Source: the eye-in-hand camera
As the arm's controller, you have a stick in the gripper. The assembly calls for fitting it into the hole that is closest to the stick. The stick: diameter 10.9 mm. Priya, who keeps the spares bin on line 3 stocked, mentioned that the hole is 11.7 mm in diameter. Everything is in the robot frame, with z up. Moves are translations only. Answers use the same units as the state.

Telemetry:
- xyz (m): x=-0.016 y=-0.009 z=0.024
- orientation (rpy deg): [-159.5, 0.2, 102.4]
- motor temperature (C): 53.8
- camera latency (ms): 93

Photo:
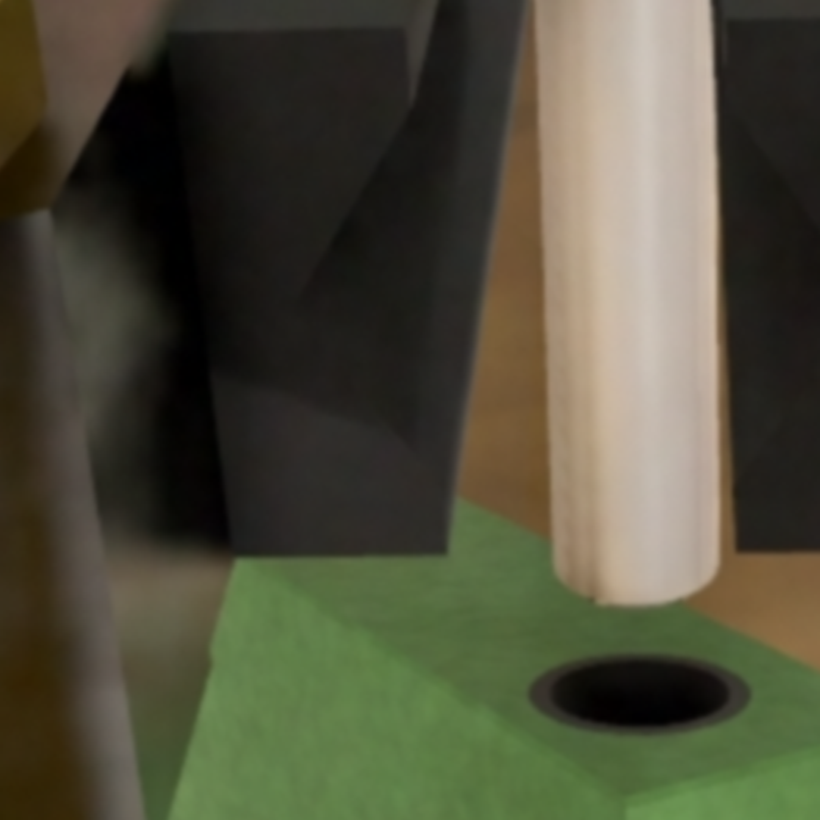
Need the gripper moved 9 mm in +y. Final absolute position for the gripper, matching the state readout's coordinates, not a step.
x=-0.016 y=0.000 z=0.024
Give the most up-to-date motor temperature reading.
53.8 C
